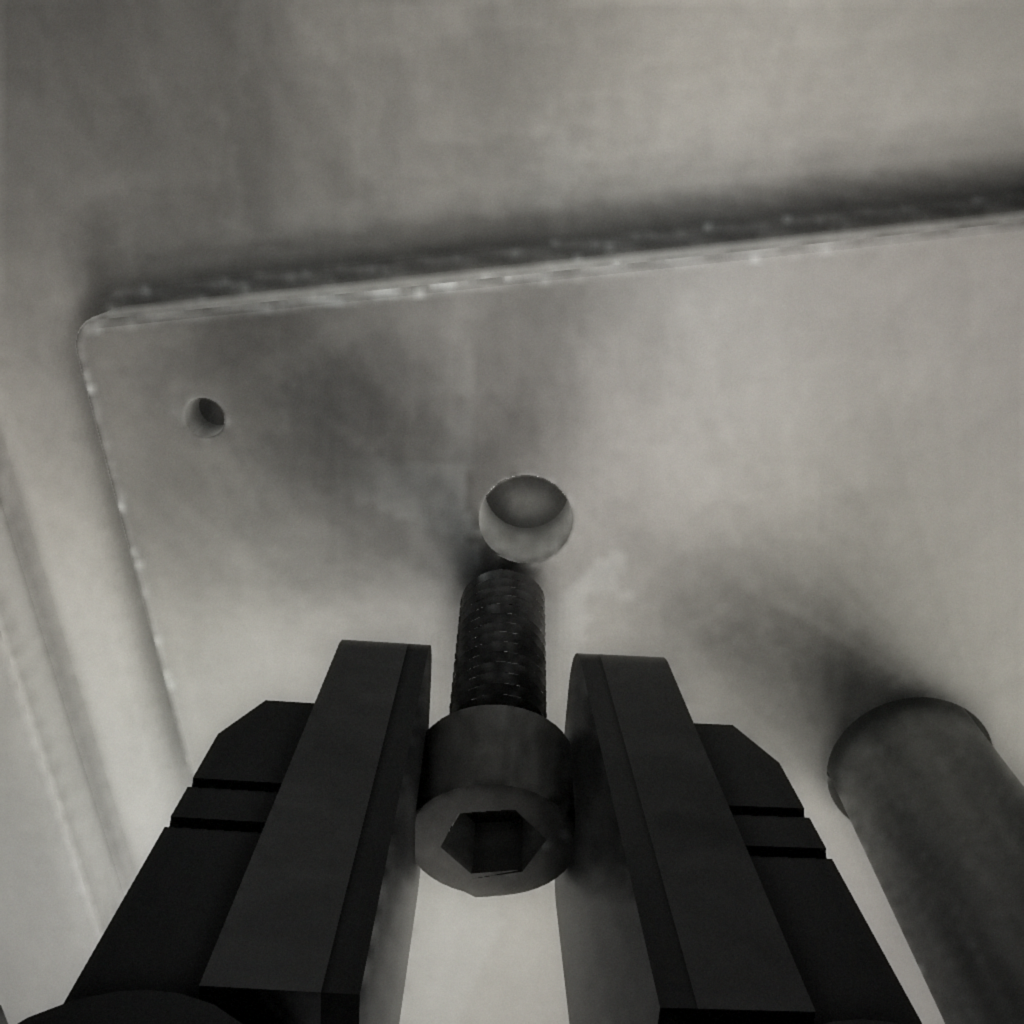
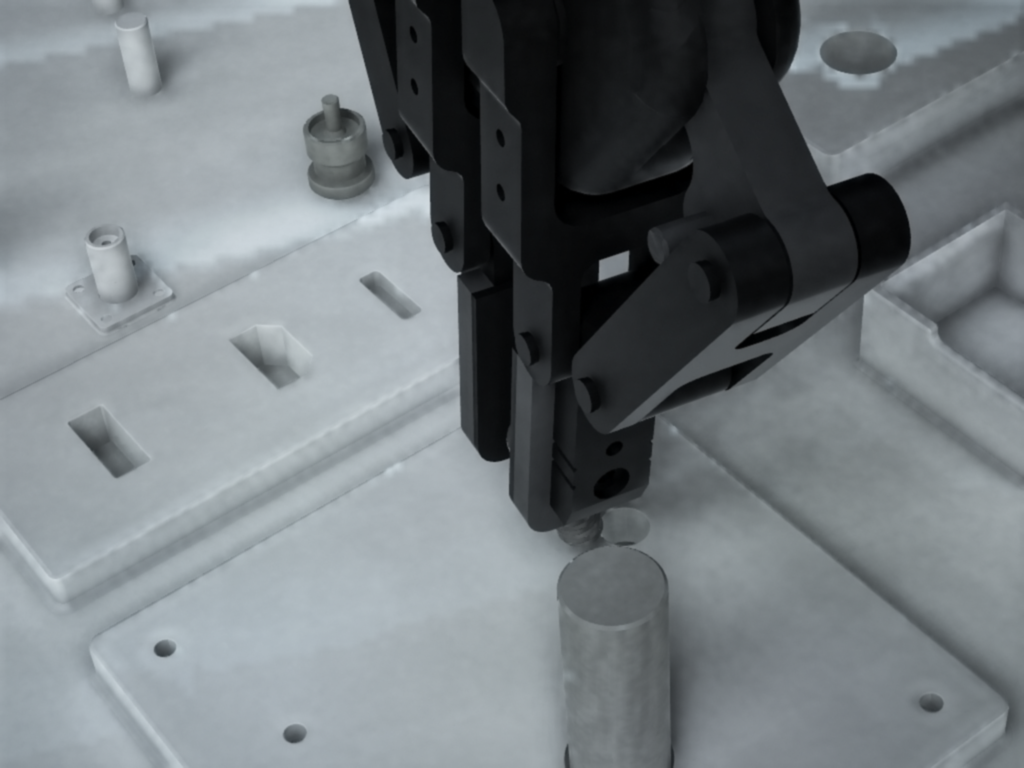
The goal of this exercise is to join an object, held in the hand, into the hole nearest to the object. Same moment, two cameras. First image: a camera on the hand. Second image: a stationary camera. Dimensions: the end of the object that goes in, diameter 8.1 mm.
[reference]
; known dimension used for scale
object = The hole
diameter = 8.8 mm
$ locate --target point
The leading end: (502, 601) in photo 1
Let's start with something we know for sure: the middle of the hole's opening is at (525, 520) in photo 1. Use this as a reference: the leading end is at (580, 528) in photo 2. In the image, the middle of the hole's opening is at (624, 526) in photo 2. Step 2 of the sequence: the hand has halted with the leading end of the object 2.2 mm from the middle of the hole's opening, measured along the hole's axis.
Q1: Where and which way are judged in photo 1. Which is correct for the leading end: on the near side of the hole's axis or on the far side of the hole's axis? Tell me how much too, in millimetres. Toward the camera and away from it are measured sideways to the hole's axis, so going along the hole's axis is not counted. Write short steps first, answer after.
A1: Photo 1: leading end at (502, 601), hole at (525, 520)
Photo 2: leading end at (580, 528), hole at (624, 526)
Let g be the gap along the axis, d the offset away from photo 1's camera, and s the offset to the right in photo 1
s ≈ -1.8 mm
In photo 1 it looks 8.0 mm out along the axis: 0.36 g + 0.93 d + 0.03 s = 8.0
In photo 2 it looks -0.1 mm out along the axis: 0.67 g - 0.36 d - 0.65 s = -0.1
Solving: g = 2.3 mm, d = 7.8 mm
Answer: Far side, 7.8 mm
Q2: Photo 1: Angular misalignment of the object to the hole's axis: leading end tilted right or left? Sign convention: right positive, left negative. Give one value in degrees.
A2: -1
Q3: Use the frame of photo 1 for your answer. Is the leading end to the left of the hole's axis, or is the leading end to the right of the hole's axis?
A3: Left
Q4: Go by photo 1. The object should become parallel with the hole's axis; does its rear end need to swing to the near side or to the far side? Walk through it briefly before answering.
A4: If it were straight, the object would be seen about 26° from end-on
It's seen about 38° from end-on
Its rear end leans 38 - 26 = 12° to the far side, so its leading end points to the near side
Answer: Near side
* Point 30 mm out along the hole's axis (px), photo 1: (521, 680)
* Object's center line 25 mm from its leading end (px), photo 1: (493, 807)
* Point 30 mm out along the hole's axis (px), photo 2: (619, 404)
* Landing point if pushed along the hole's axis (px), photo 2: (581, 536)
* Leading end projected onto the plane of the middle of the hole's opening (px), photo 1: (503, 591)
